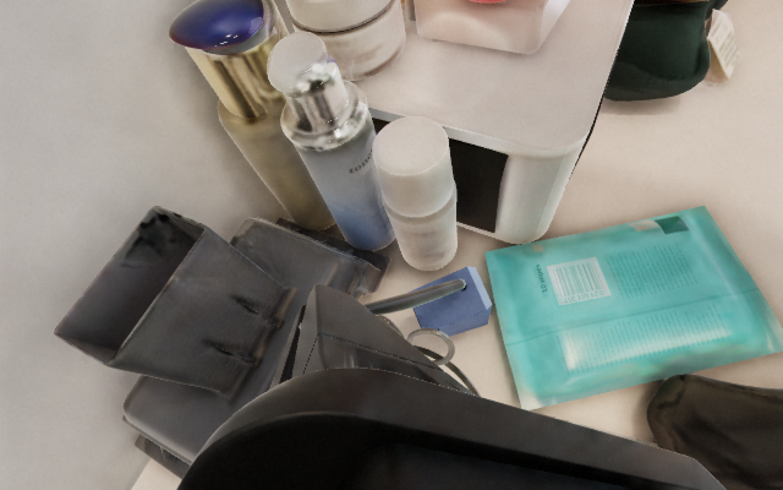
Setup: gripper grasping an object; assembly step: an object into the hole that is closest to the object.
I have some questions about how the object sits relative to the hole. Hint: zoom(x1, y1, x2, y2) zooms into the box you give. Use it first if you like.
zoom(390, 220, 520, 350)
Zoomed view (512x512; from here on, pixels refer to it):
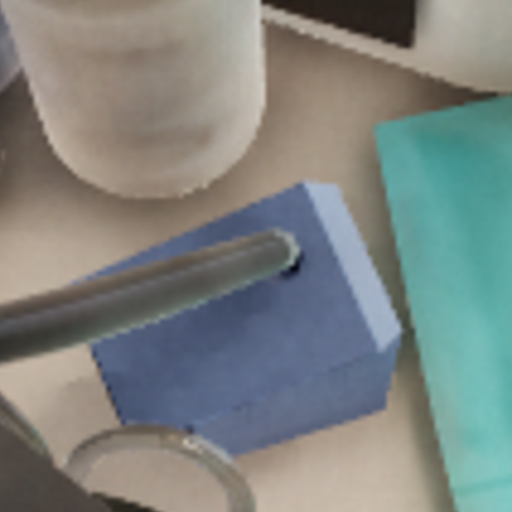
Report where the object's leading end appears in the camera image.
(276, 250)
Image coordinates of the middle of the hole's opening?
(274, 256)
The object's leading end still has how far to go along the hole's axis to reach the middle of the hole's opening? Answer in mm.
Can't tell exactly when looking along the axis: about 0 to 12 mm. A side view would settle it.
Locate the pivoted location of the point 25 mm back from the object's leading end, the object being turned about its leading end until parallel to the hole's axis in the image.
(239, 256)
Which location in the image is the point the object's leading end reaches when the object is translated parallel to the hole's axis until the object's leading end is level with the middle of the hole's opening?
(286, 248)
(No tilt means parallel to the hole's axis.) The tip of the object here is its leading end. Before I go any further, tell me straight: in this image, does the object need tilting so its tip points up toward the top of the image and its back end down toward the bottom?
No
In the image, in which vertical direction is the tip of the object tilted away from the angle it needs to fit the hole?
Up
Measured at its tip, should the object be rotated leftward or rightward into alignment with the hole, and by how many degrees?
Leftward, 11°
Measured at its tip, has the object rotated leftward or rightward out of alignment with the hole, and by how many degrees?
Rightward, 11°
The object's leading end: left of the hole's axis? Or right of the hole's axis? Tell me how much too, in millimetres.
1 mm right
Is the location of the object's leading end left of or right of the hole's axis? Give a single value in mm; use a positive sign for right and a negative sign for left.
1
